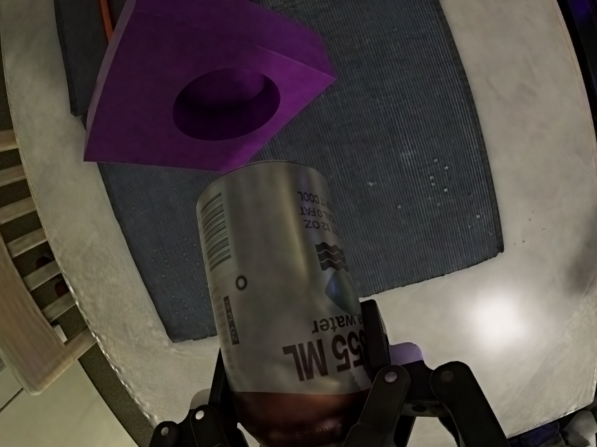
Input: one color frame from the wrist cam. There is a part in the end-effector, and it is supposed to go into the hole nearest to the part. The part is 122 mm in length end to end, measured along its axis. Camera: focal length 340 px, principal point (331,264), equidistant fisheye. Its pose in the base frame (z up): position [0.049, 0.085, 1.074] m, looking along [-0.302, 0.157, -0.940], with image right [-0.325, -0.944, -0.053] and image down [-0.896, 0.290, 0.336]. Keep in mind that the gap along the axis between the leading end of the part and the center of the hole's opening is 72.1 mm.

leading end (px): (259,188)
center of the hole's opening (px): (225,108)
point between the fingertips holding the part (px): (301,325)
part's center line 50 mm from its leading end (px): (280,283)
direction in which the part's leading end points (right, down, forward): [-0.26, -0.93, 0.24]
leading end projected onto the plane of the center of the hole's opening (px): (239,85)
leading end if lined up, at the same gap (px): (243,207)
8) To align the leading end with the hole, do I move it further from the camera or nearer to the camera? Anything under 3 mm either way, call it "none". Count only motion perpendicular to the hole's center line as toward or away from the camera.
further
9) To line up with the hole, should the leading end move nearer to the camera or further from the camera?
further
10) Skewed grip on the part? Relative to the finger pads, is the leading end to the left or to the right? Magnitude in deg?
0°
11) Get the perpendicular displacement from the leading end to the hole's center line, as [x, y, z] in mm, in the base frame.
[-6.7, 16.3, -12.5]
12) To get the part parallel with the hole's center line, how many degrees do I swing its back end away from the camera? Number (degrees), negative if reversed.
4
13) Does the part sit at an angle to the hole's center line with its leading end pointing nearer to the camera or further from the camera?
further
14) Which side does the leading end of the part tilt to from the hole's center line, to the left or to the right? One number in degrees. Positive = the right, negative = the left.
1
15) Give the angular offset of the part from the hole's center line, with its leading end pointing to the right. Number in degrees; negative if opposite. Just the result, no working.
1
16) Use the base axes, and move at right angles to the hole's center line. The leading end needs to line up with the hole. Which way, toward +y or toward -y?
+y
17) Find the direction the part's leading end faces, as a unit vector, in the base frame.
[0.85, 0.01, -0.53]
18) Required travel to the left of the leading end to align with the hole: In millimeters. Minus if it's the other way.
10.4
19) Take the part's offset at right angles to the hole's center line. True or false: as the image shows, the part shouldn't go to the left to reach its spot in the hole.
False
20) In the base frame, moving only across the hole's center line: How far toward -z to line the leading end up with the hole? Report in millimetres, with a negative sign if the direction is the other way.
12.5
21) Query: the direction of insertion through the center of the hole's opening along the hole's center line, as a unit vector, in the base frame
[0.88, 0.00, -0.47]
